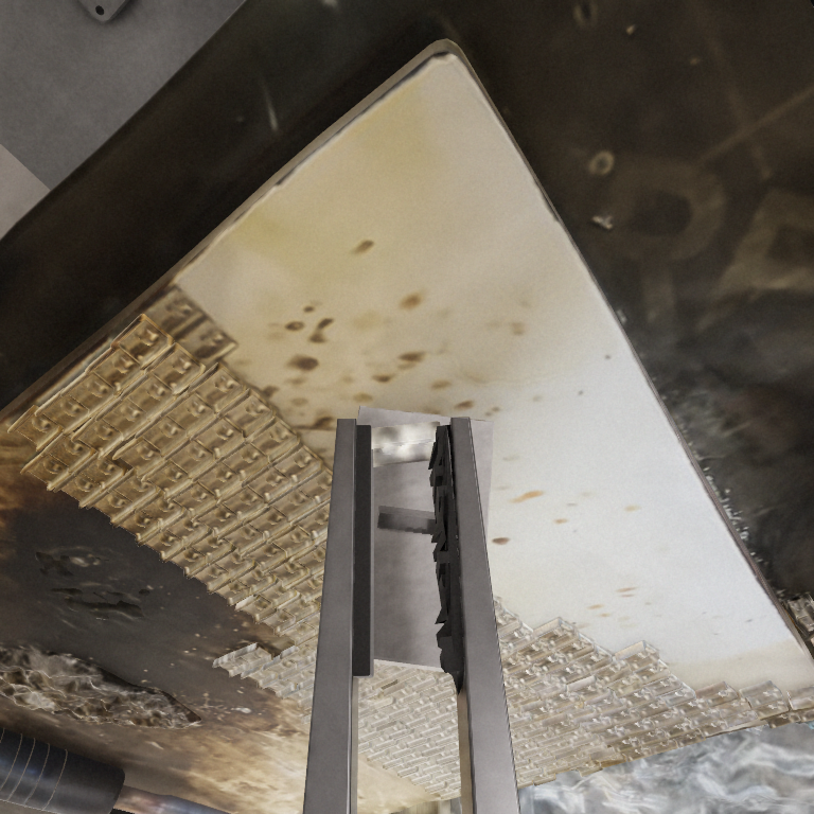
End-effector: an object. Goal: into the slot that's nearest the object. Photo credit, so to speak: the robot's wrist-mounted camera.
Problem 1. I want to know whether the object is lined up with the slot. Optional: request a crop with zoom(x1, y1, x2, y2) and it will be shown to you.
zoom(320, 410, 480, 570)
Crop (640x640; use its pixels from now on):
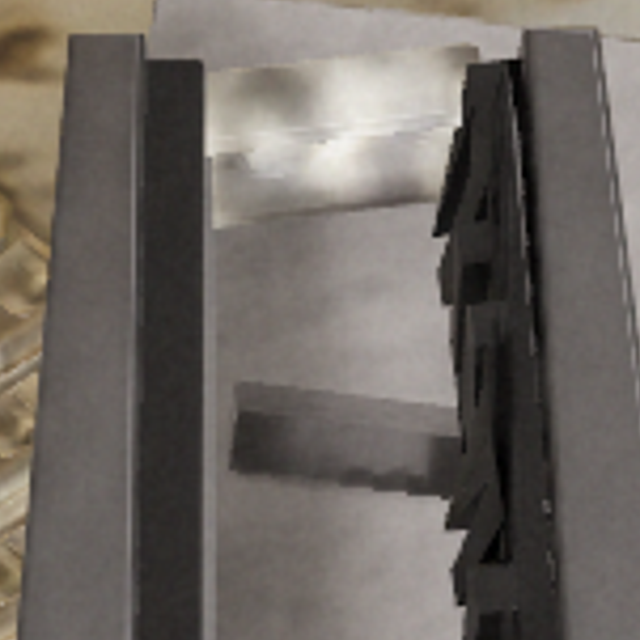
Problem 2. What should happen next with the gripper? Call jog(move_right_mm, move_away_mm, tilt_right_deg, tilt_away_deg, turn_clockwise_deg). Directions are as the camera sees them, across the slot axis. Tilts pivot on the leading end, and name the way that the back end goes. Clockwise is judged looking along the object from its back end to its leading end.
jog(2.6, -6.2, 0, 0, 14)
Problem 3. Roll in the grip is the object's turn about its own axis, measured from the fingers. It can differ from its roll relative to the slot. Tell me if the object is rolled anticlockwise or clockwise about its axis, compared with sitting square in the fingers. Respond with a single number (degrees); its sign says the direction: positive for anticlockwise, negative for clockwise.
6
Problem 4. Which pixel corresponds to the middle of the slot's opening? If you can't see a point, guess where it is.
(356, 440)
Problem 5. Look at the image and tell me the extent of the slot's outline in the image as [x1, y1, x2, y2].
[221, 379, 488, 502]
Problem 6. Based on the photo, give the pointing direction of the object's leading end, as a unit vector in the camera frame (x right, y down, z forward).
[-0.02, 0.42, 0.91]
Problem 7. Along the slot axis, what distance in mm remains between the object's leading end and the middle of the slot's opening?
Can't tell exactly from nearly end-on: roughly 22 to 40 mm. A look from the side would settle it.
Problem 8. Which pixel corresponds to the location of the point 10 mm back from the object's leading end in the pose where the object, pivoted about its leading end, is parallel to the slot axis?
(335, 114)
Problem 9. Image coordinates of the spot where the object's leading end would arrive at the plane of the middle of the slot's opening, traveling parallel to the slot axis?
(324, 350)
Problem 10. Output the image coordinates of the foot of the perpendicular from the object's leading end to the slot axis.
(371, 287)
